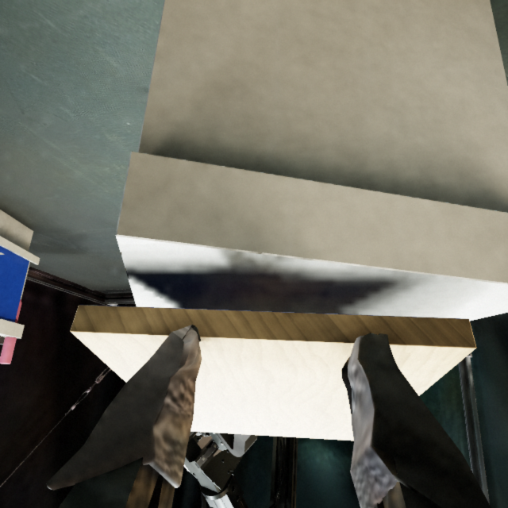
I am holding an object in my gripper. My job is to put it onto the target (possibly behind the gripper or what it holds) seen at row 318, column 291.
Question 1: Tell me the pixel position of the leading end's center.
[269, 385]
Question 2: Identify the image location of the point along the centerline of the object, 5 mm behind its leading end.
[269, 399]
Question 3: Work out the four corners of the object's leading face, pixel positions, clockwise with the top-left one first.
[78, 303], [469, 318], [364, 425], [180, 415]
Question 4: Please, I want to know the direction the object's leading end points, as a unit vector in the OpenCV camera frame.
[0.06, -0.83, 0.55]
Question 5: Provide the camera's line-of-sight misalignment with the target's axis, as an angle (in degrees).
79.3°
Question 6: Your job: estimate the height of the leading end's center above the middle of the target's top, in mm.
24.8 mm
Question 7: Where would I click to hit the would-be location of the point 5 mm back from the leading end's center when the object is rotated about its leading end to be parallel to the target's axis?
[269, 400]
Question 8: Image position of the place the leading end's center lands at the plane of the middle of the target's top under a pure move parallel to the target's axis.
[272, 317]
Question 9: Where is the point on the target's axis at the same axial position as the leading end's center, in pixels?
[290, 386]
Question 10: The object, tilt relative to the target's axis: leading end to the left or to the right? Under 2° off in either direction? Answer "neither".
neither
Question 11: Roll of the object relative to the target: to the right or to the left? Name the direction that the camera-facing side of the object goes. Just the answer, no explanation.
Left
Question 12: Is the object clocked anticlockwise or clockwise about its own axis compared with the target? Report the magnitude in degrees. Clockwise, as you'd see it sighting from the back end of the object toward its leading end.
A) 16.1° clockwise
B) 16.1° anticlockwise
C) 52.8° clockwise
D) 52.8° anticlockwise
B
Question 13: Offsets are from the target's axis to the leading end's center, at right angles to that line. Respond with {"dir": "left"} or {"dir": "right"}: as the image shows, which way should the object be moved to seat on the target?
{"dir": "right"}
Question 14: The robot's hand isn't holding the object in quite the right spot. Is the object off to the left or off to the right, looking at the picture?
It's off to the left.
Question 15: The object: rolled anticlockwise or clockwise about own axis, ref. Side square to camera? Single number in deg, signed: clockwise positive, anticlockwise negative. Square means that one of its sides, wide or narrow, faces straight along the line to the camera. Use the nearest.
-1.1
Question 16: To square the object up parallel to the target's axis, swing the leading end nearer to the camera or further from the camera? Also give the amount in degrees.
Nearer, 13.8°
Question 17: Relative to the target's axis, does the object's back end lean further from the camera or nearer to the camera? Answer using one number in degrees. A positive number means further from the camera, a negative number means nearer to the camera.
-13.8
